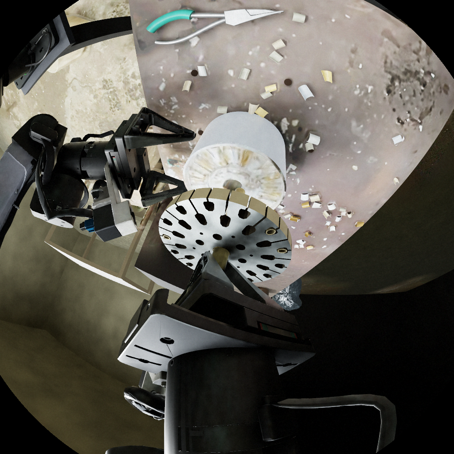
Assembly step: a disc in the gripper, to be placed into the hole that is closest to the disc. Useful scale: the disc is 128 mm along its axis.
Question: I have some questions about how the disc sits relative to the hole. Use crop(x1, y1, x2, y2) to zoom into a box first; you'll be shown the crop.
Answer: crop(190, 120, 290, 220)
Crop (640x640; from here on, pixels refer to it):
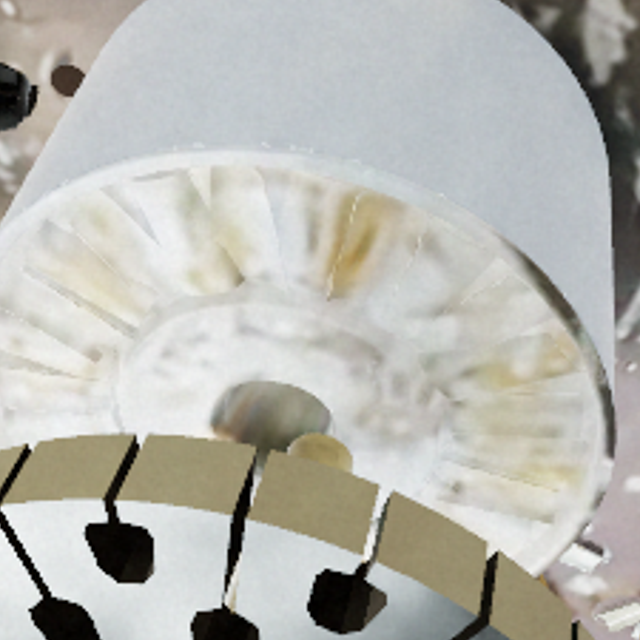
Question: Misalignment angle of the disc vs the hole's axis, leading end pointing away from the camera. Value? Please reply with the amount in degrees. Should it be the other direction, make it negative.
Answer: 10
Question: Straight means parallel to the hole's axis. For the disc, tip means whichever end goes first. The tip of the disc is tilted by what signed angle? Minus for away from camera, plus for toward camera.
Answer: -10°
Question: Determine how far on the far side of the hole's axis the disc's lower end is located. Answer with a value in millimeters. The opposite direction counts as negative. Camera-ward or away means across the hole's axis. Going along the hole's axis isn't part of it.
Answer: -2
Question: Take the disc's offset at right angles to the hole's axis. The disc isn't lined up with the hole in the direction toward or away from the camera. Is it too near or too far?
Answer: Too near
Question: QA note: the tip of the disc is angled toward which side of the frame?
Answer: Right
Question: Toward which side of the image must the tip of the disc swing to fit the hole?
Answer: Left
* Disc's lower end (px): (320, 460)
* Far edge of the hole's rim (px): (266, 468)
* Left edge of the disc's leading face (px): (287, 451)
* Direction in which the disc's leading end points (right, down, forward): [0.24, -0.73, 0.64]
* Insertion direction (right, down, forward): [0.20, -0.84, 0.50]
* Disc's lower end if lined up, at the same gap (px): (268, 453)
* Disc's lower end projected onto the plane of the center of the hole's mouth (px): (326, 434)
